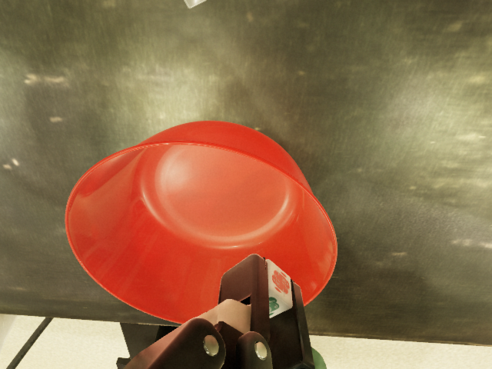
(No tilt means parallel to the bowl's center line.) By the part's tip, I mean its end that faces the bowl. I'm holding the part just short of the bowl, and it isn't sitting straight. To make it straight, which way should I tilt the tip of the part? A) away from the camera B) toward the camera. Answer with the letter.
B

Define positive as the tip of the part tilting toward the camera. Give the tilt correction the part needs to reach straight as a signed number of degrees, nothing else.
3

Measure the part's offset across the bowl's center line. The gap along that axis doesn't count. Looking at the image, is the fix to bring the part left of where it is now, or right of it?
The fix is to bring it left.

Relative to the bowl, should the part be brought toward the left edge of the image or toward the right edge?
It should be brought toward the left edge.

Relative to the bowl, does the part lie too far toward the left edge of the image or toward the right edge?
It lies too far toward the right edge.

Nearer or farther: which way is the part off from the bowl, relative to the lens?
Farther
